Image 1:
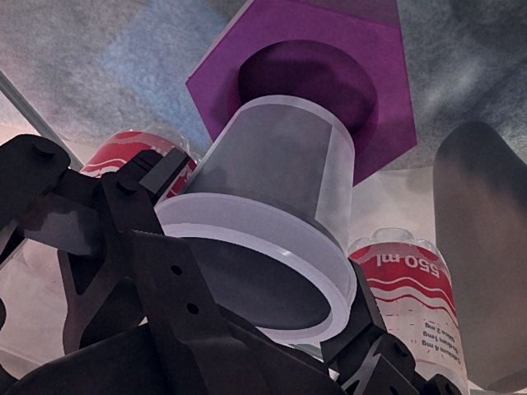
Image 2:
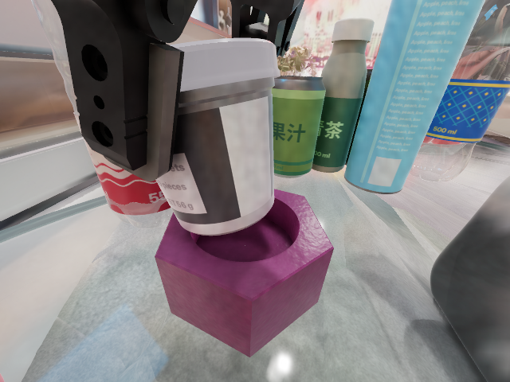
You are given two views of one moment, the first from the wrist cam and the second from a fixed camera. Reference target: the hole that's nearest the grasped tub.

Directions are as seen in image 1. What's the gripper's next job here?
Swing the grasped tub's tail end 5.0 degrees right and 10.5 degrees toward the camera, pivoting on its leading end. Move the grasped tub 9.7 mm toward the camera. Then slide it straight in.
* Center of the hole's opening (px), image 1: [300, 114]
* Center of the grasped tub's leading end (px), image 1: [291, 145]
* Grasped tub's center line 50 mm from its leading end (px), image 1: [254, 245]
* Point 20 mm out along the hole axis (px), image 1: [294, 141]
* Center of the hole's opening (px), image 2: [245, 219]
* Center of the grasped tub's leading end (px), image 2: [227, 206]
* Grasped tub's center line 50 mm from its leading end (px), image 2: [202, 110]
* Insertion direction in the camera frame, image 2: [-0.03, 0.87, 0.50]
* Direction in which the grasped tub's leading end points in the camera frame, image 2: [0.16, 0.88, 0.44]
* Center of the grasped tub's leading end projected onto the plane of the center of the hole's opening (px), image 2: [228, 219]
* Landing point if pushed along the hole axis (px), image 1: [293, 133]
